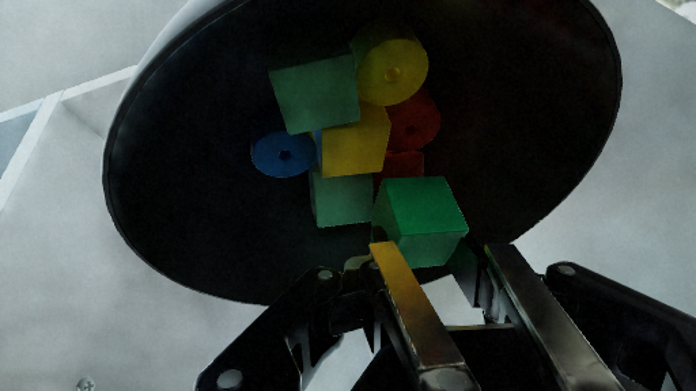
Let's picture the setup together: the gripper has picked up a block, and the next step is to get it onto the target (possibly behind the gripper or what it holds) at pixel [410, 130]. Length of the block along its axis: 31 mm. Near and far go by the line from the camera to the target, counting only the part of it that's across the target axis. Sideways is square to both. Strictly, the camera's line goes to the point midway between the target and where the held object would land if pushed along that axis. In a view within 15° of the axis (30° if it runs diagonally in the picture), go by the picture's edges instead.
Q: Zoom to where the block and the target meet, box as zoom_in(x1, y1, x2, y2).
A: zoom_in(290, 80, 500, 290)
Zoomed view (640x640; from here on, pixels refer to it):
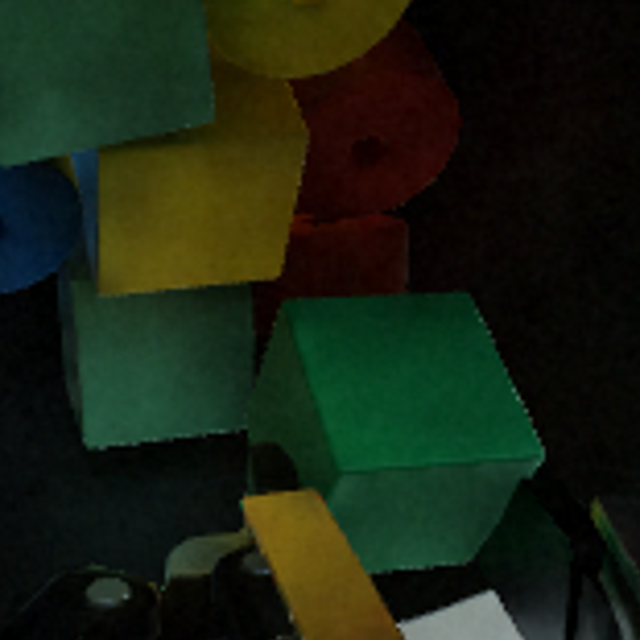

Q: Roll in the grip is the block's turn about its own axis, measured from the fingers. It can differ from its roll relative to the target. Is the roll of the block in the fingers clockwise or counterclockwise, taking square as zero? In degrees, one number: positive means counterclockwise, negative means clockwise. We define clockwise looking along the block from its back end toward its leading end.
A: -9

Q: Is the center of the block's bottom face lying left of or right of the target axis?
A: Left

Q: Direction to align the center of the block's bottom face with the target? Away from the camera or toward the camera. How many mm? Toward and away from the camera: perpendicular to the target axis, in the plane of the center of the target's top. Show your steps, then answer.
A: Leading end at (351, 357), target at (368, 153)
Gap along the axis ≈ 26.9 mm
Pushed straight on, it lands at (307, 241)
Its miss has a component of 57.3 px away from the camera
Scale that way ≈ 3.88 px/mm
Offset = 57.3 / 3.88 = 14.8 mm
Final answer: Toward, 14.8 mm

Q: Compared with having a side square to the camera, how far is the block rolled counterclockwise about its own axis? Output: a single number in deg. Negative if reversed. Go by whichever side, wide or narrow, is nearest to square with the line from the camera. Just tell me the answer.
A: -27
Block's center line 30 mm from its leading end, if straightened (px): (409, 515)
